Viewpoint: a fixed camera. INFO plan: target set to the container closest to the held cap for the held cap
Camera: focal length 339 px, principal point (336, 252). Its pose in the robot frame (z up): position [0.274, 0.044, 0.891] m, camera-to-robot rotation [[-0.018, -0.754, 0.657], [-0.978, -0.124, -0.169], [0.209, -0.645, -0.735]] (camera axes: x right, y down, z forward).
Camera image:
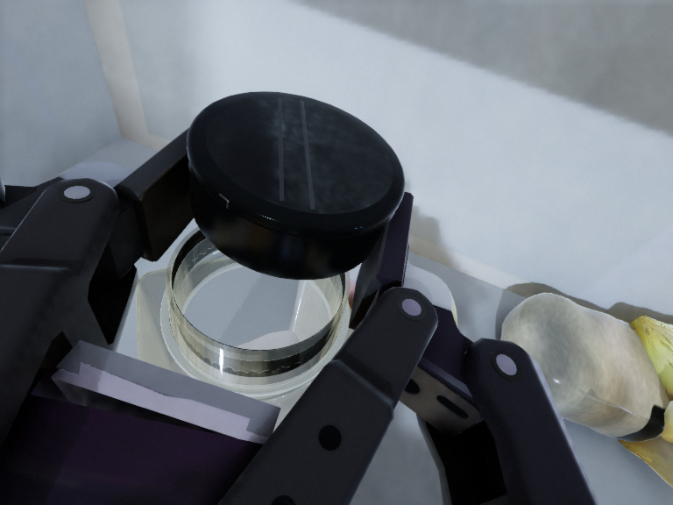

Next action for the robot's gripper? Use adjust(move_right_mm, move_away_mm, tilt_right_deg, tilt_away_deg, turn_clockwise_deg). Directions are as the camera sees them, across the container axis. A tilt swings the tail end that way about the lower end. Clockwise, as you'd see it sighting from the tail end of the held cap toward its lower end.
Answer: adjust(-5.5, -18.7, -4, 1, 0)
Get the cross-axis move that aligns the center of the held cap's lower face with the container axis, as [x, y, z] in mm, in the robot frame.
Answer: [-18.8, 5.4, 0.0]
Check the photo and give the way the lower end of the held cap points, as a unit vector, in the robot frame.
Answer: [0.02, 0.06, -1.00]
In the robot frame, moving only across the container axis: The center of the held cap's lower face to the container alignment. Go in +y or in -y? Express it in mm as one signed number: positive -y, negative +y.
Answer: -5
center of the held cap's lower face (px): (292, 203)
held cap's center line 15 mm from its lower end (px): (302, 161)
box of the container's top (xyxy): [165, 209, 350, 355]
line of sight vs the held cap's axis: 48°
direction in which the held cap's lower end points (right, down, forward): [-0.27, 0.62, 0.74]
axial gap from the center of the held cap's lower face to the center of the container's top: 9 mm
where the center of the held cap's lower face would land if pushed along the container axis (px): (288, 225)
